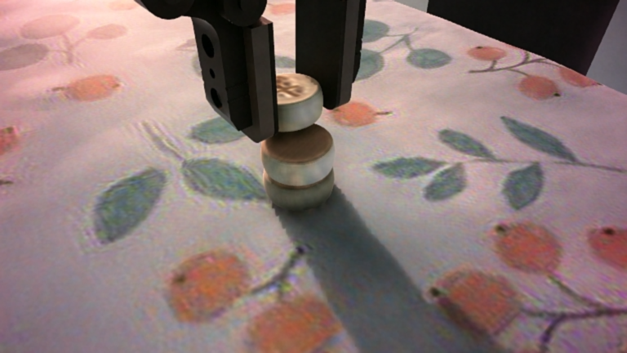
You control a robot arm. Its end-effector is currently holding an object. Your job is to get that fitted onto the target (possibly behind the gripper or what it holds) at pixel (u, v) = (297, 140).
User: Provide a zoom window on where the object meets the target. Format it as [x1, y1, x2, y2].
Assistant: [220, 40, 390, 210]
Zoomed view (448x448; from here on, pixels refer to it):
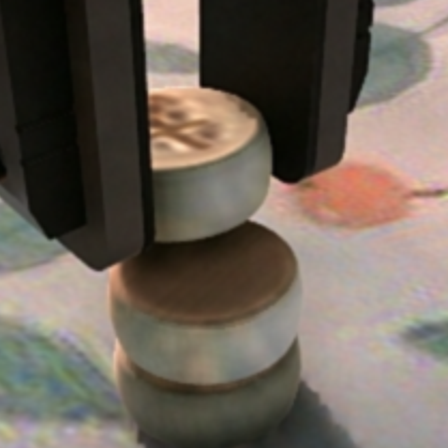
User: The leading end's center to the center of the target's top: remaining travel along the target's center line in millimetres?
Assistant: 3.2 mm
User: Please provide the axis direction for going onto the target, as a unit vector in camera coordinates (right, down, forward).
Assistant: [0.01, 0.74, 0.67]
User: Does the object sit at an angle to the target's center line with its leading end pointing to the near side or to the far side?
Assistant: Near side
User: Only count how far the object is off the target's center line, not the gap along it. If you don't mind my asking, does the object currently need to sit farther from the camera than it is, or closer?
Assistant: closer
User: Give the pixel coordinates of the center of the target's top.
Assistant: (204,264)
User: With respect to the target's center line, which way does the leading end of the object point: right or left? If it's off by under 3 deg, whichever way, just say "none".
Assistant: none
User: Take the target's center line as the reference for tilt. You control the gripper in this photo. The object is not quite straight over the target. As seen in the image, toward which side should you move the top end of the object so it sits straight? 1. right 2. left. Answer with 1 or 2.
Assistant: 1
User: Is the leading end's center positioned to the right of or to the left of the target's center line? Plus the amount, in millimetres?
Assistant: 3.0 mm left
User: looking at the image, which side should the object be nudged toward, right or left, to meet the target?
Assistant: right
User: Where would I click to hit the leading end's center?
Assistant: (177,196)
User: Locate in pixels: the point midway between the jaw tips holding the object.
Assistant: (178,139)
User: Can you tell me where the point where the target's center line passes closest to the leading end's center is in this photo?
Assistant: (203,243)
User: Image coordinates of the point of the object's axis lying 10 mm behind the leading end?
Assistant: (170,126)
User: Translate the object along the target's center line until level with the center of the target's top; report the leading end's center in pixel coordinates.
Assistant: (178,217)
